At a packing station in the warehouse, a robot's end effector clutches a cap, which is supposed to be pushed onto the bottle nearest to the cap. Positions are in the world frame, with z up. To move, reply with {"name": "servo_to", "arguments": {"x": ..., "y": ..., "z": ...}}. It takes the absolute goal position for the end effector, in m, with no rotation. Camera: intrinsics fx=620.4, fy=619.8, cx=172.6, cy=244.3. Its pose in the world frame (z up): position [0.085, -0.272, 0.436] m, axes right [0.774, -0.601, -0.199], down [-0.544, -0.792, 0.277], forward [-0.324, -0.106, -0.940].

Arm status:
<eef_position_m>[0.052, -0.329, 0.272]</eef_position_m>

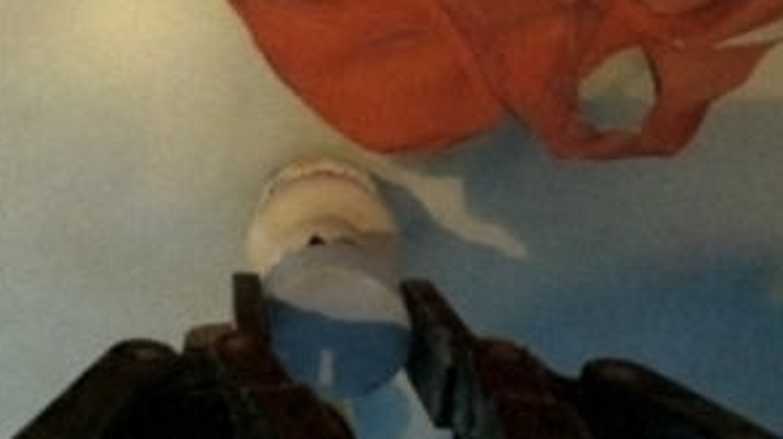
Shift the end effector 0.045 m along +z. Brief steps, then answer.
Now at [0.052, -0.329, 0.272]
Move by [0.000, 0.000, 0.045]
x: 0.052 + 0.000 = 0.052
y: -0.329 + 0.000 = -0.329
z: 0.272 + 0.045 = 0.317
Final answer: {"name": "servo_to", "arguments": {"x": 0.052, "y": -0.329, "z": 0.317}}

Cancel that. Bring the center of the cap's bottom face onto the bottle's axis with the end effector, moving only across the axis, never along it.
{"name": "servo_to", "arguments": {"x": 0.051, "y": -0.331, "z": 0.272}}
